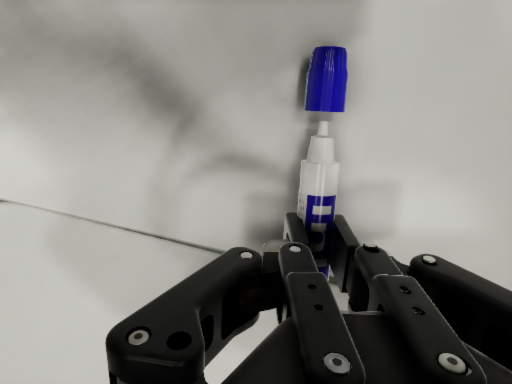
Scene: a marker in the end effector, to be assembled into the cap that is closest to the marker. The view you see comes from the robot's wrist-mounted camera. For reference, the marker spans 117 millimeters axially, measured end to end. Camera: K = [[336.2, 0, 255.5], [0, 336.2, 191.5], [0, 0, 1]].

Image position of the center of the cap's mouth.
(324, 111)
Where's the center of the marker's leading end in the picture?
(323, 121)
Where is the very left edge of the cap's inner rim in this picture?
(307, 110)
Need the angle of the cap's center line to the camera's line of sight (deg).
90°
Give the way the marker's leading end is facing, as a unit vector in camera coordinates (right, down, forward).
[0.04, -0.97, -0.22]
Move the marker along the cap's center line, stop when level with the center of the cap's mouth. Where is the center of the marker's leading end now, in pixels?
(324, 111)
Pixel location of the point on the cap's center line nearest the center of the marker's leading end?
(323, 121)
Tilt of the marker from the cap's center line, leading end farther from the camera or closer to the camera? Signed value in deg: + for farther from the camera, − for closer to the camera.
1
